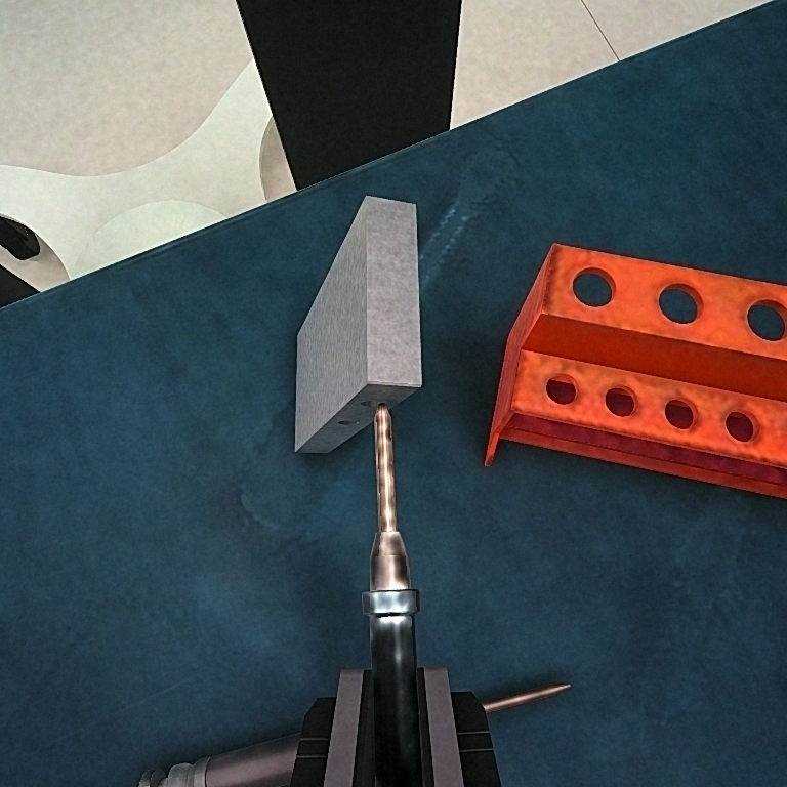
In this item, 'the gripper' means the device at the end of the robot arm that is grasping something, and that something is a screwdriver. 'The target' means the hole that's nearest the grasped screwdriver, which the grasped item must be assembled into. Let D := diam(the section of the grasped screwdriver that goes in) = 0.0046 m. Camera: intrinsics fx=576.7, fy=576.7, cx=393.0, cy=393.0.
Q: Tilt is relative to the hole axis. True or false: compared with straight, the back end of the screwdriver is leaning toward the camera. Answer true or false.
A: true
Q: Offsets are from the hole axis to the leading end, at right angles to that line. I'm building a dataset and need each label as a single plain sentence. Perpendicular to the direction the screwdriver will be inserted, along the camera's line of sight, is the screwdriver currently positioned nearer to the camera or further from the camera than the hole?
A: It is positioned nearer to the camera.
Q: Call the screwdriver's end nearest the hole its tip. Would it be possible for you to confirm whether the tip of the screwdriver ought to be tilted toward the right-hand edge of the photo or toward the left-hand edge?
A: It ought to be tilted toward the right-hand edge.
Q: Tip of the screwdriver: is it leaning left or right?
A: Left.
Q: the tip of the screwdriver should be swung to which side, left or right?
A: right
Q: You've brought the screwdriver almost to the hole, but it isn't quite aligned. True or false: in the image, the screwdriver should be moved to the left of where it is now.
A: True
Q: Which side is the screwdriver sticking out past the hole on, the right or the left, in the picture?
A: right
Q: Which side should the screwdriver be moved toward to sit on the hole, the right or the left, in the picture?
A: left
